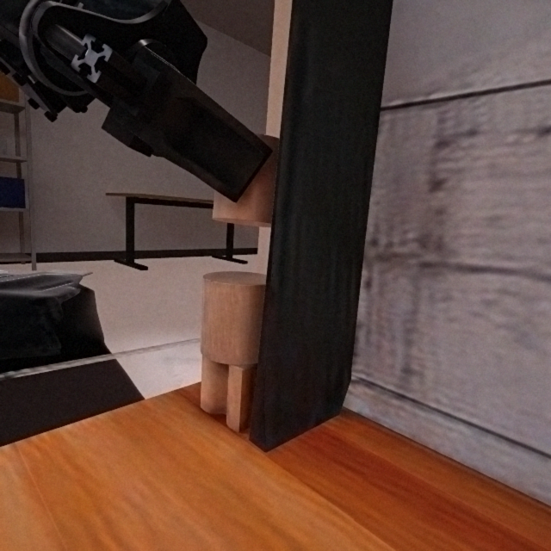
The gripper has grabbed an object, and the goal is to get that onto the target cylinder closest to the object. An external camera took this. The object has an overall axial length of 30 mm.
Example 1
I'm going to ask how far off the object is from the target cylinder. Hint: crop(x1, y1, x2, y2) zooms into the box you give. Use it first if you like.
crop(170, 150, 330, 310)
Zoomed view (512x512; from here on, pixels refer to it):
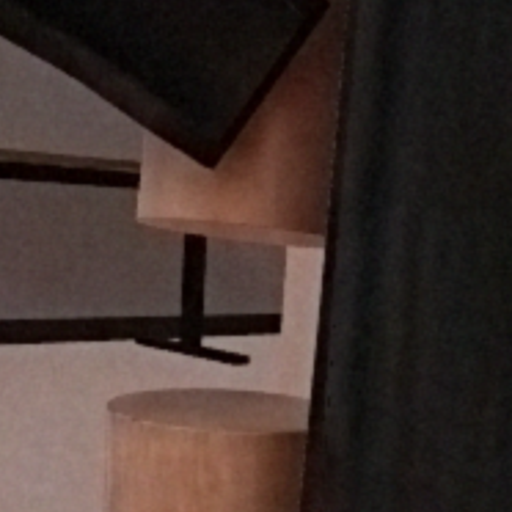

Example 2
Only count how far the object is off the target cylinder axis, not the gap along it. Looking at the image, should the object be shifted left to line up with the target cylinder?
Yes

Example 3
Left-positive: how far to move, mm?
2 mm

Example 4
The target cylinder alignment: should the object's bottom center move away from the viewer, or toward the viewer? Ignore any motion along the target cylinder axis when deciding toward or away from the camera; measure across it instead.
toward

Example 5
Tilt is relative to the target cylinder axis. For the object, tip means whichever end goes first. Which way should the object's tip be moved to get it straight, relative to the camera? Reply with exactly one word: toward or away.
away

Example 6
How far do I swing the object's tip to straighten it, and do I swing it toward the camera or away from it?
5°, away from the camera

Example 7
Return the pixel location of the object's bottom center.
(255, 235)

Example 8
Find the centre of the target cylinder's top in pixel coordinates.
(228, 407)

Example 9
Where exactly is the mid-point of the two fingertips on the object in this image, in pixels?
(305, 104)

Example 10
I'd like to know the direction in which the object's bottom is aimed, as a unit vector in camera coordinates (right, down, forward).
[-0.11, 0.99, 0.06]

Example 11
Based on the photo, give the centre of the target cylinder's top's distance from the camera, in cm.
14.3 cm

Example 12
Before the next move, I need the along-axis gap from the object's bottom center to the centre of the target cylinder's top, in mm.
21 mm

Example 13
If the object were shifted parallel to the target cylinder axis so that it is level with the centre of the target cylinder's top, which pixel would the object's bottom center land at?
(245, 403)

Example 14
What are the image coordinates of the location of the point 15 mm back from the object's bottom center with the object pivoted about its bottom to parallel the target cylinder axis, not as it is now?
(261, 108)
